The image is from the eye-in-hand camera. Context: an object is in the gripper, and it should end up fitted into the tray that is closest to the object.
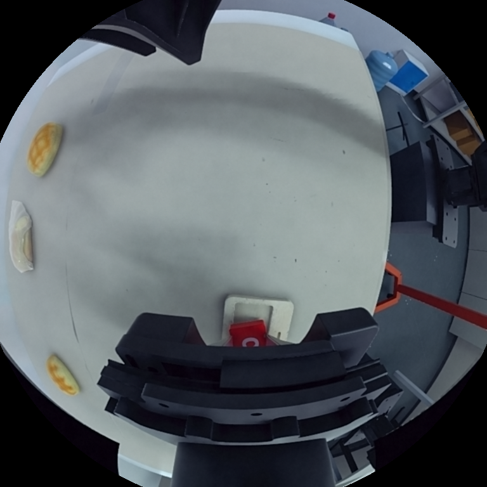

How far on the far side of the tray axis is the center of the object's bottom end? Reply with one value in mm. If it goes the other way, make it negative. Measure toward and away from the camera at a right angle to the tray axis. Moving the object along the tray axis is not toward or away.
-2
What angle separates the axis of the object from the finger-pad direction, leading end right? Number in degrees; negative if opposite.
0
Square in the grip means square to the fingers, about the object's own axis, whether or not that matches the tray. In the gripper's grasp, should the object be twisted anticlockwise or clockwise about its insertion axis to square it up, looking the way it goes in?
Clockwise
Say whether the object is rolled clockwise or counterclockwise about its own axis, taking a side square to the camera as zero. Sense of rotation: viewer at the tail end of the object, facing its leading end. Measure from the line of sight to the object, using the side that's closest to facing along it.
counterclockwise
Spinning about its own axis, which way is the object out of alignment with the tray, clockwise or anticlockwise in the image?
It's out anticlockwise.
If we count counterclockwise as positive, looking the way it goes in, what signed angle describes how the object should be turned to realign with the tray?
-17°
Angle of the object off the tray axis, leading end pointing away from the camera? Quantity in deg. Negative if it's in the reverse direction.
0
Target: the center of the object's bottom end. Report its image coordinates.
(249, 336)
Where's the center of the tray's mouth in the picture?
(249, 337)
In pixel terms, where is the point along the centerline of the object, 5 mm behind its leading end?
(249, 339)
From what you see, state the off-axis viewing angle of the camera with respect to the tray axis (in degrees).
33°
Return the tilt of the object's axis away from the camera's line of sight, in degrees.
32°
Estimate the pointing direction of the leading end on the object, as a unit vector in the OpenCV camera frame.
[0.01, -0.05, 1.00]
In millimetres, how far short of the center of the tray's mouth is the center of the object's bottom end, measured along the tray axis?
1 mm
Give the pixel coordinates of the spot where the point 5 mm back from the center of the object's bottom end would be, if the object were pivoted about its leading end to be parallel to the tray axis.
(249, 339)
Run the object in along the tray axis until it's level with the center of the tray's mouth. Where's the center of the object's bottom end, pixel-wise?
(249, 335)
